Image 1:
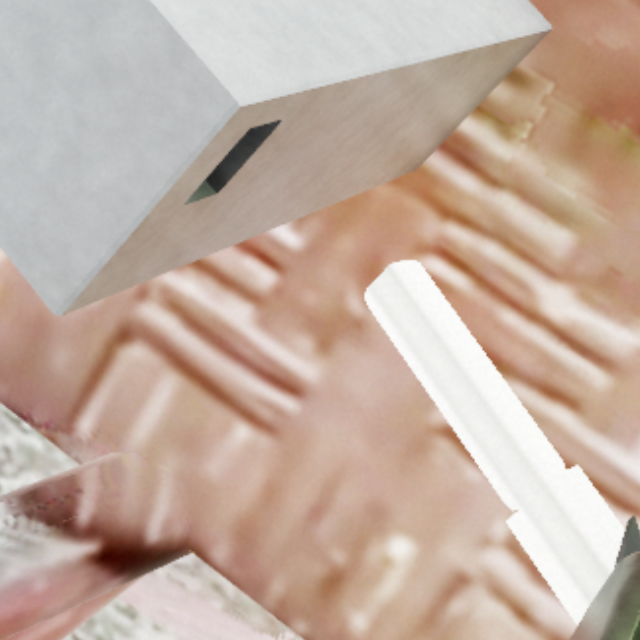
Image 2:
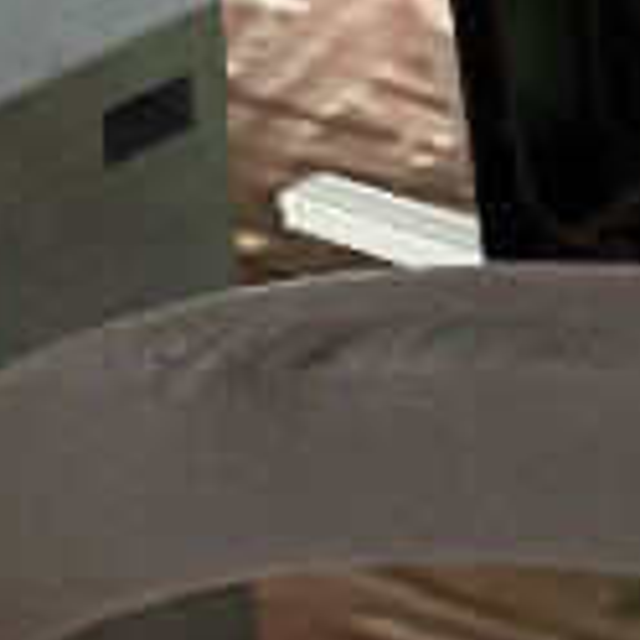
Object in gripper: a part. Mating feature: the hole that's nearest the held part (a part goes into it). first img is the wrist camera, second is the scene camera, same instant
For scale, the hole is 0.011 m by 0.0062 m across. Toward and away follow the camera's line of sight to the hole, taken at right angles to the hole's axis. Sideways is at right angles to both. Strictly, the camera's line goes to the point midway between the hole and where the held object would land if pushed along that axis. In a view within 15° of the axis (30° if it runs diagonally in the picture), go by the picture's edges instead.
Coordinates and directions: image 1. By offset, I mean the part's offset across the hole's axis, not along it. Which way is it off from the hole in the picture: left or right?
Right

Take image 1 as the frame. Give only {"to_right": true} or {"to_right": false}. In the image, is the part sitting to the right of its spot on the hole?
{"to_right": true}

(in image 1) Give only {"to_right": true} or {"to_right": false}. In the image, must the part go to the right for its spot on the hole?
{"to_right": false}

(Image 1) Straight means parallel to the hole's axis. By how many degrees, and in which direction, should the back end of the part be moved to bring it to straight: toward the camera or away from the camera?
10°, away from the camera

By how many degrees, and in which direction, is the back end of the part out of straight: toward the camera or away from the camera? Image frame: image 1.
10°, toward the camera

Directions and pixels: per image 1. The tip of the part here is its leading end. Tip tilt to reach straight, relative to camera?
10° toward the camera.

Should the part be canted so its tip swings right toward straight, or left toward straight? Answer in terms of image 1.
Left

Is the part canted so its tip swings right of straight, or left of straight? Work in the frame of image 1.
Right

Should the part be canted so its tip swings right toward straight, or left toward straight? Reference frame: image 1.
Left
